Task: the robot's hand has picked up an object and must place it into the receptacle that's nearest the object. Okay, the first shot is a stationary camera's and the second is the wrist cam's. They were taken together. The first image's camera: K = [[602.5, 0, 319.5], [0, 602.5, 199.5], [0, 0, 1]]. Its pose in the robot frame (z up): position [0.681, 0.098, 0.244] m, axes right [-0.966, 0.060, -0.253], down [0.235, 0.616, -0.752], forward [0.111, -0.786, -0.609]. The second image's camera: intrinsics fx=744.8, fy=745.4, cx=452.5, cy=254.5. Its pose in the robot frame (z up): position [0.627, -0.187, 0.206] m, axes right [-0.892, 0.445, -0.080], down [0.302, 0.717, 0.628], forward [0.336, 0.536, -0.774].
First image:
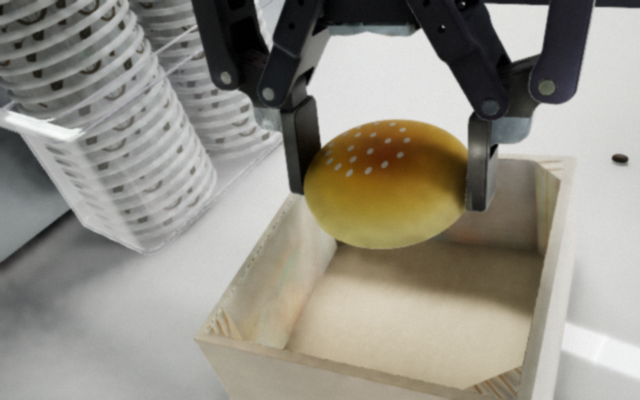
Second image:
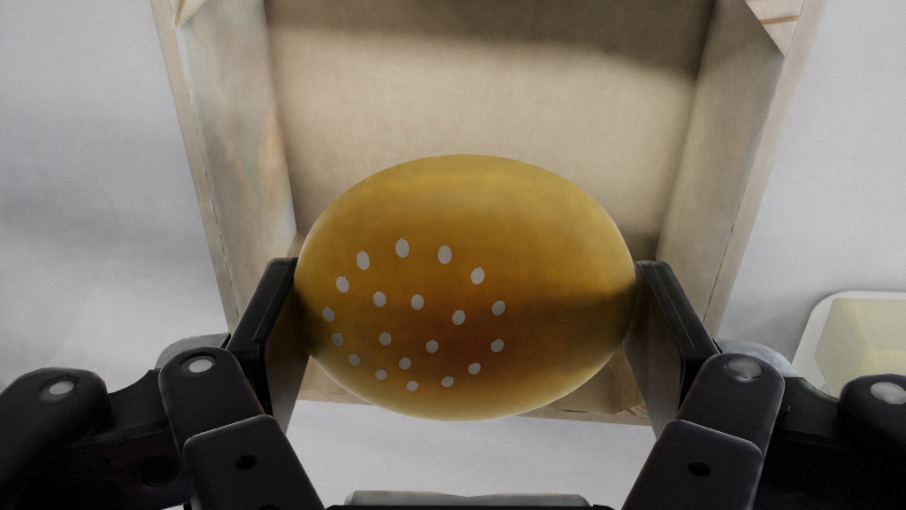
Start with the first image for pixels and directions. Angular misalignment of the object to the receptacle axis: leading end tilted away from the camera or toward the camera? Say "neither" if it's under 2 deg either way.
away
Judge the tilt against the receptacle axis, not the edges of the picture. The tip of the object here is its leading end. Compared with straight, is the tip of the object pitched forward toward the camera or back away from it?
The tip is pitched back away from the camera.
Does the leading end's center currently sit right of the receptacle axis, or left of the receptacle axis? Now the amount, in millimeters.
right, 3.6 mm
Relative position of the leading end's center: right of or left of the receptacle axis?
right
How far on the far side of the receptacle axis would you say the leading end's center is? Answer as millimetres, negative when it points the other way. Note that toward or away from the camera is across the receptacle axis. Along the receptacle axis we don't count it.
+5.1
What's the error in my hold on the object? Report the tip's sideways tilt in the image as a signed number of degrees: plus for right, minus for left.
-3°
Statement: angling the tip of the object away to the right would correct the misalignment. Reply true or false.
true
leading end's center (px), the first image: x=389, y=188
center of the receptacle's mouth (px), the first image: x=393, y=243
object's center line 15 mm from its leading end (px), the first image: x=384, y=160
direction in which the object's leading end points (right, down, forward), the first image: [0.20, 0.71, 0.67]
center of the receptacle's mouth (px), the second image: x=466, y=234
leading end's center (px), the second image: x=463, y=286
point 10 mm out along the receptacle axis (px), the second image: x=463, y=260
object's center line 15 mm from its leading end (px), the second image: x=464, y=340
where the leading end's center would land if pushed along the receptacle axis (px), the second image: x=470, y=213
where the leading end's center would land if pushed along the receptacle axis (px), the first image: x=400, y=233
